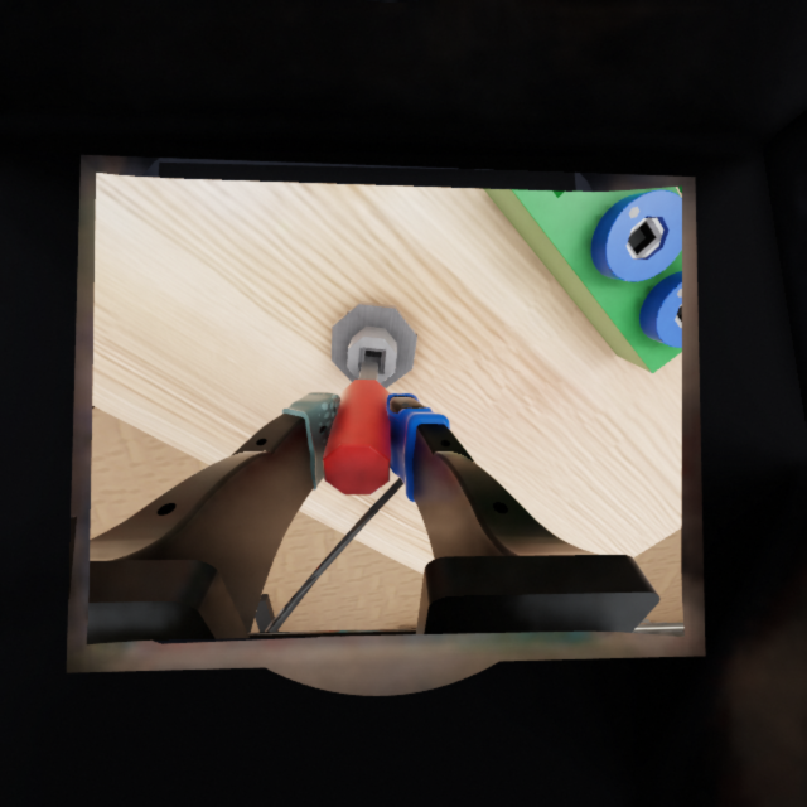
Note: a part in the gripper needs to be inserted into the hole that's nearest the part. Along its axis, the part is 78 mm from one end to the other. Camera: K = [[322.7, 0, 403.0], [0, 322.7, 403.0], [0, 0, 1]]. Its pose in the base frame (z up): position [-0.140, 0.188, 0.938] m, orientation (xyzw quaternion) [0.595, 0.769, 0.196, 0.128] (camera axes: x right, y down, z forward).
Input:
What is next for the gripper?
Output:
Turn the part 5 degrees clockwise, as seen from its tail end. Shift the part 3.3 mm toward the camera. Then push it straight in.
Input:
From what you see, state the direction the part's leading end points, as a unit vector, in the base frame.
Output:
[-0.02, -0.01, -1.00]
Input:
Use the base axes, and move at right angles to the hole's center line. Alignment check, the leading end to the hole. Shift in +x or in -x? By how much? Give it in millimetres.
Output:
3.3 mm -x
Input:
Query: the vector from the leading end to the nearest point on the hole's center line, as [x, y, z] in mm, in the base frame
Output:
[-3.3, 0.0, 0.0]
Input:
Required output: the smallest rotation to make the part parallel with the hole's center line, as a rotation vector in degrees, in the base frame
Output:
[1, -1, 0]
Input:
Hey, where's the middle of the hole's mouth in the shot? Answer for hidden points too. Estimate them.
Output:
(371, 361)
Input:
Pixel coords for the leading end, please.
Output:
(370, 368)
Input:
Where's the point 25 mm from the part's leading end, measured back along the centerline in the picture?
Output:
(367, 390)
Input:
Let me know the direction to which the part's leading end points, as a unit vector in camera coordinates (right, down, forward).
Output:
[-0.04, -0.48, 0.88]
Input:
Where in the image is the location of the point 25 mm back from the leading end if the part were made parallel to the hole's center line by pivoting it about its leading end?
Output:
(366, 388)
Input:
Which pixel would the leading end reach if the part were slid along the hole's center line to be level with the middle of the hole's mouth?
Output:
(370, 367)
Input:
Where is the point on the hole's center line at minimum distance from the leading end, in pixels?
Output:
(371, 361)
